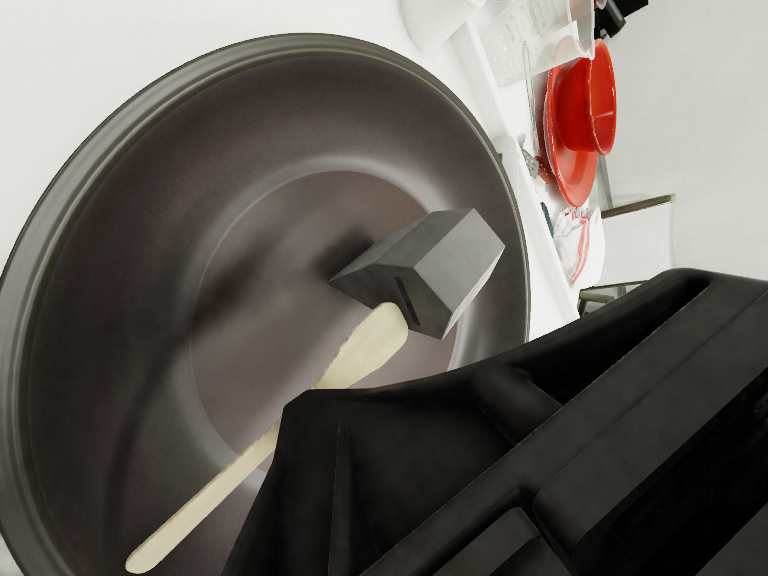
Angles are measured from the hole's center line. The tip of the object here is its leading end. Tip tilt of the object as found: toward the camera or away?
As found, the tip is tilted 7° toward the camera.
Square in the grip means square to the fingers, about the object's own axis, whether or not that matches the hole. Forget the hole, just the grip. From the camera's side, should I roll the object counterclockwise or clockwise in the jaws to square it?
counterclockwise
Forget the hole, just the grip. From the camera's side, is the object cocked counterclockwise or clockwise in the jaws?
clockwise
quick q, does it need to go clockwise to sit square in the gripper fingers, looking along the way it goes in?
no
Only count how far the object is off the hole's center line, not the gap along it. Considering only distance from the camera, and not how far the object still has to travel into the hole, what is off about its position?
It is too far from the camera
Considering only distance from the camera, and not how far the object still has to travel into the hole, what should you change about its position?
Move it closer to the camera
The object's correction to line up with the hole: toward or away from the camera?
Toward
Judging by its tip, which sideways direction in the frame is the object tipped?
Right
